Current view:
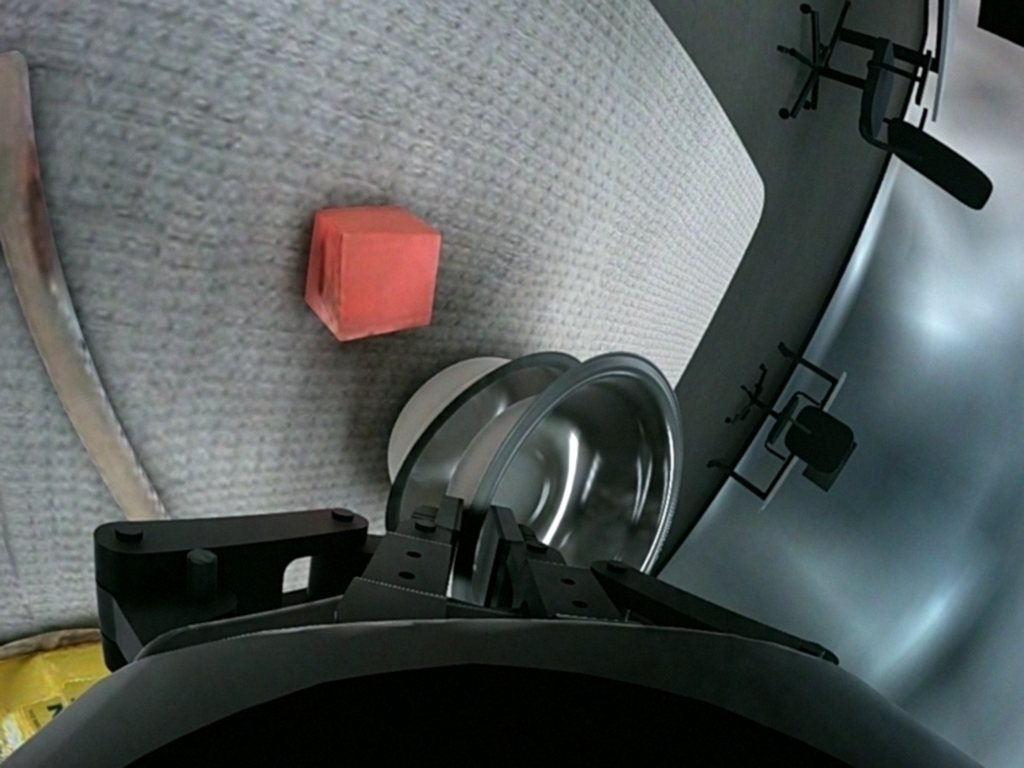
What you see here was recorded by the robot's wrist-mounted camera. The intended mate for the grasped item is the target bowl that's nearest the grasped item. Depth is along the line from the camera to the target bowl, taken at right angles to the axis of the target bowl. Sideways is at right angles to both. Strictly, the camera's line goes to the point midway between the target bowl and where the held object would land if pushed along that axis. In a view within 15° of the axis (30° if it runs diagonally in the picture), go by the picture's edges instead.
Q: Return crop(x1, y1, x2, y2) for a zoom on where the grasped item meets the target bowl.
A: crop(290, 260, 760, 730)
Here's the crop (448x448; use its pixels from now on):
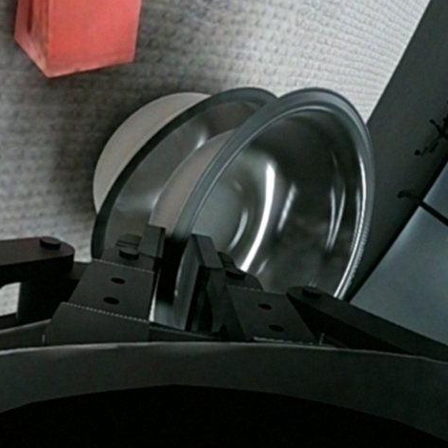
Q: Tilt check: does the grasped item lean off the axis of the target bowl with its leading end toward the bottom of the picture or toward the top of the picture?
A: down
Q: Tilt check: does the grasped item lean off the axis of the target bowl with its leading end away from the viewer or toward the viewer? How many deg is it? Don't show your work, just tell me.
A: away, 16°
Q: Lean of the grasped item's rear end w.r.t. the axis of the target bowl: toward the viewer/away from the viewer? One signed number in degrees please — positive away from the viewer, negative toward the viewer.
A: -16
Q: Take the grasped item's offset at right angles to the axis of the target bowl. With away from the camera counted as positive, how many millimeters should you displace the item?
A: 25 mm
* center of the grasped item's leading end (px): (213, 221)
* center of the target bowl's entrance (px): (200, 199)
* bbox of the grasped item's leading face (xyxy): [149, 144, 265, 292]
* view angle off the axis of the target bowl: 61°
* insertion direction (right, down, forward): [-0.65, -0.51, 0.56]
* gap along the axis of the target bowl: 26 mm
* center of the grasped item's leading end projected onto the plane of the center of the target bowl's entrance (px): (177, 186)
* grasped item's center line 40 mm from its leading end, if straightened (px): (276, 279)
